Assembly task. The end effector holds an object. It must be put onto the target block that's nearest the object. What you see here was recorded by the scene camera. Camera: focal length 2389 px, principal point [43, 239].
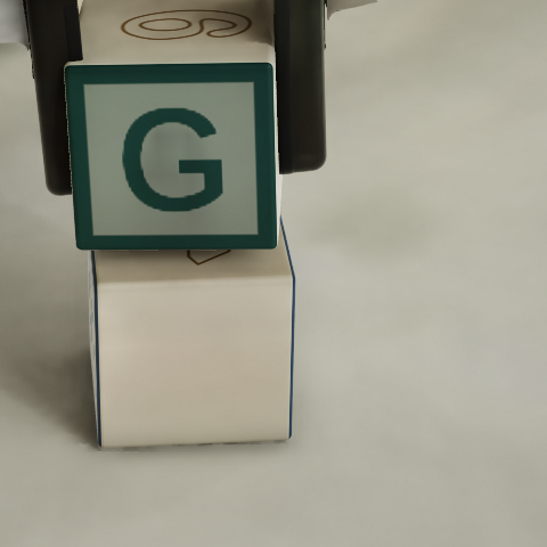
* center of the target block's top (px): [187, 229]
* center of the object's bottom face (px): [182, 207]
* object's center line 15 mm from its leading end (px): [178, 117]
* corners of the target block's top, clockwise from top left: [83, 185], [274, 177], [297, 277], [92, 286]
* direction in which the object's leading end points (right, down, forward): [0.07, 0.89, 0.45]
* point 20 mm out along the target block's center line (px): [186, 113]
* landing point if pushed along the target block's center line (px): [182, 223]
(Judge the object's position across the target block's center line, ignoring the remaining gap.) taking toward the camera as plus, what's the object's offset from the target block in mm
-1.9 mm
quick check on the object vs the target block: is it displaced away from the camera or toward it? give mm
away from the camera, 1.9 mm
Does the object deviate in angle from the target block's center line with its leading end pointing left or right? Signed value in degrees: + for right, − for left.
+2
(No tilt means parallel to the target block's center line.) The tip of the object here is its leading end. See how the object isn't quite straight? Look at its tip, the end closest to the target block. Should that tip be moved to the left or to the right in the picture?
Left
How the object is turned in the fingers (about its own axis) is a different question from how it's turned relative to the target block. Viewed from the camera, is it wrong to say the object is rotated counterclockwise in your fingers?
Yes
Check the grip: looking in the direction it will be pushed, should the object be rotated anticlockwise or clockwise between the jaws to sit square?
It should be rotated anticlockwise between the jaws.
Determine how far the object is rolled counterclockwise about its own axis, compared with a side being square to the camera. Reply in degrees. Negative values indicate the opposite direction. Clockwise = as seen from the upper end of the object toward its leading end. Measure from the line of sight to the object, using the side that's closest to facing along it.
-5
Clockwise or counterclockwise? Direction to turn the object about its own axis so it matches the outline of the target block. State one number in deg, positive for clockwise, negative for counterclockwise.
-8
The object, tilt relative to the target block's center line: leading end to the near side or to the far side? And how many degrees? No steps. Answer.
4° to the near side
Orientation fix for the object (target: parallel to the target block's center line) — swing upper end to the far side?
no
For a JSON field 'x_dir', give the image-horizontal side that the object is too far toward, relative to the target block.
left
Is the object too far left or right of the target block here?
left
